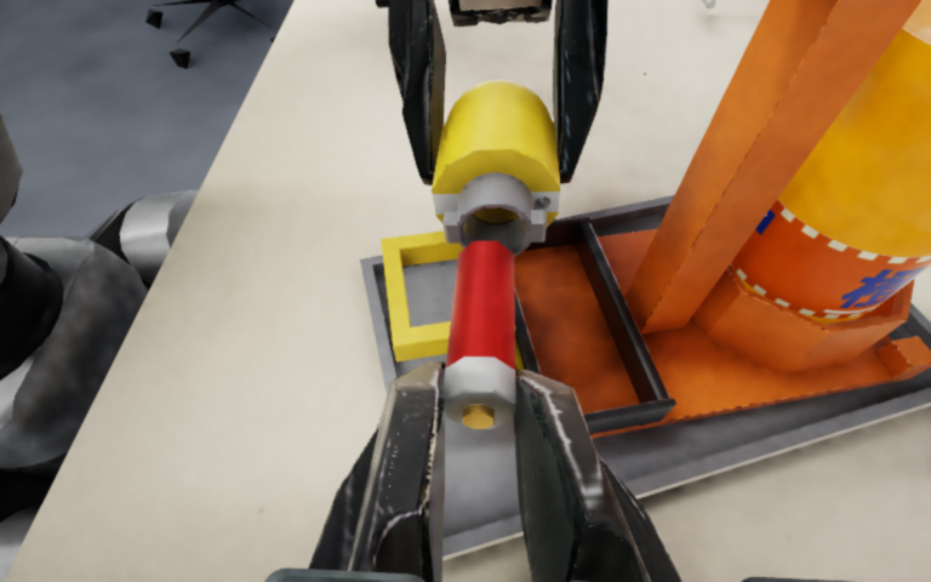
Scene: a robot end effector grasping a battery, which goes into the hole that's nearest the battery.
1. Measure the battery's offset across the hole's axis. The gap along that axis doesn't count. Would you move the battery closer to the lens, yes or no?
Yes
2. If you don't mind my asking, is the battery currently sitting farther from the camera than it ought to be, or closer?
farther
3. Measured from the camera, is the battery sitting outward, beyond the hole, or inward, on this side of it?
Outward
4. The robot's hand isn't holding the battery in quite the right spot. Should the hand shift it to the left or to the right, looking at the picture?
It should shift it to the right.
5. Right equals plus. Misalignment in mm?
-1.8 mm
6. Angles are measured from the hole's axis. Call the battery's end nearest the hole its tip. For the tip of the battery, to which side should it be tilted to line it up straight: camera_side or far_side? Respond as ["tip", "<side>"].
["tip", "camera_side"]
